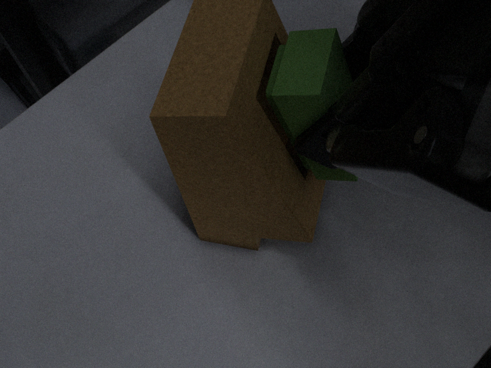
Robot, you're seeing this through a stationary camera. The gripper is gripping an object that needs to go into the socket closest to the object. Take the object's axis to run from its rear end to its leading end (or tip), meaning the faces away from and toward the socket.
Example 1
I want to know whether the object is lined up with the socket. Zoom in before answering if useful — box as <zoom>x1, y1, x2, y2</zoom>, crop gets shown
<zoom>170, 0, 440, 270</zoom>
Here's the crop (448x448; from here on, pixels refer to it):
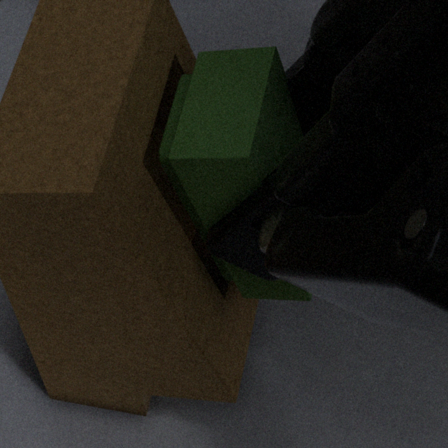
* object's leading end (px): [205, 184]
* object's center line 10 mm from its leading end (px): [241, 183]
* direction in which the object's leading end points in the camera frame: [-0.90, -0.05, 0.44]
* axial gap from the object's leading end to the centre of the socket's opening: 1.9 mm
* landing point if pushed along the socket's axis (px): [198, 184]
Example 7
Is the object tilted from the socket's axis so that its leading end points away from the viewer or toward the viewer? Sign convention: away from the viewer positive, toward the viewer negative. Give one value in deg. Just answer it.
0
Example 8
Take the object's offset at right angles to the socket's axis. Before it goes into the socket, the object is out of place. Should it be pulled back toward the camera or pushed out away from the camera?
Pushed out
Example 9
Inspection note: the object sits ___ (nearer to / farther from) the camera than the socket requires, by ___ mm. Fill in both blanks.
Nearer to, 1.9 mm
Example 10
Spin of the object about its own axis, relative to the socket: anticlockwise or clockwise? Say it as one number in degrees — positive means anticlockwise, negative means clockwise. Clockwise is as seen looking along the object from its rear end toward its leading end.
0
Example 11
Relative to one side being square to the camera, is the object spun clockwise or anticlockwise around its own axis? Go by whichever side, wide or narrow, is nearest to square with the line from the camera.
clockwise
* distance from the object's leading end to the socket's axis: 1.9 mm
